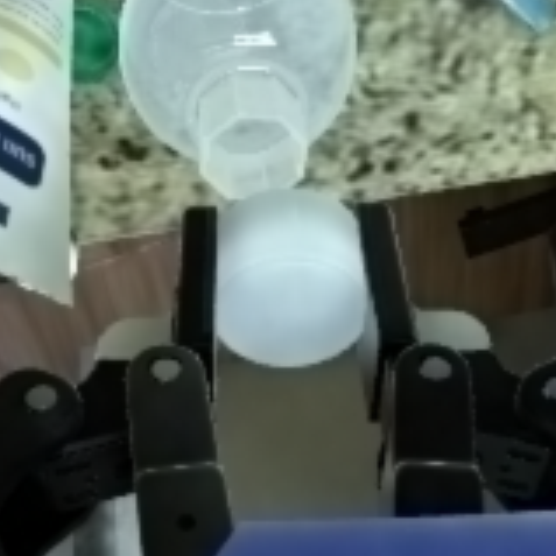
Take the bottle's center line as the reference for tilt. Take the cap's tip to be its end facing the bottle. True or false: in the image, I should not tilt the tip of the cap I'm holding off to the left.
False
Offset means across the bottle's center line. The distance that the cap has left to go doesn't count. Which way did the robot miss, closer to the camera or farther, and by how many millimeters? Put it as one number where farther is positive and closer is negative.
+2.6 mm
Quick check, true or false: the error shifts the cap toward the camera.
False
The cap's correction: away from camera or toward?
Toward the camera.
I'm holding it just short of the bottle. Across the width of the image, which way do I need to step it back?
To the left.
